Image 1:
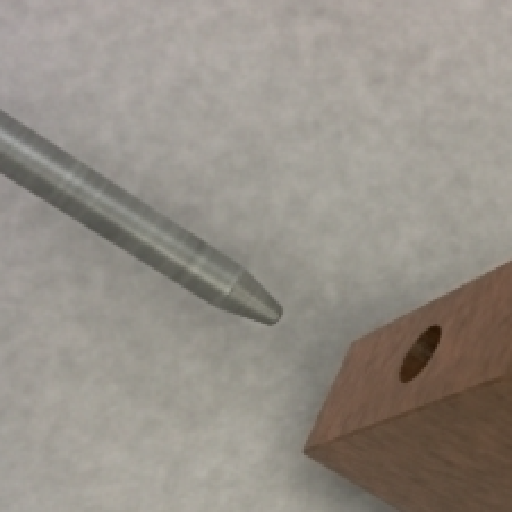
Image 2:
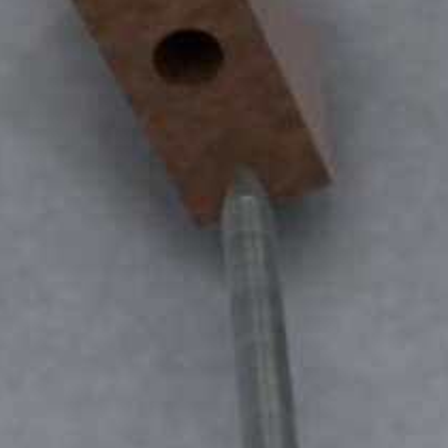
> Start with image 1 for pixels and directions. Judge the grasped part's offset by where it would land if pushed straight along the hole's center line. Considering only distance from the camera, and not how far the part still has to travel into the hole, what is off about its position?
It is too far from the camera
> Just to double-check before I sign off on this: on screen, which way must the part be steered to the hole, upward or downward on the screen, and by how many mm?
Upward, 6 mm
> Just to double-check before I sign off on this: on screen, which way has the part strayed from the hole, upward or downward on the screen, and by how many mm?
Downward, 6 mm
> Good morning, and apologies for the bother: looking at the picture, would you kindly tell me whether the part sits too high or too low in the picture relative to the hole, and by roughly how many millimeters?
Too low, by 6 mm
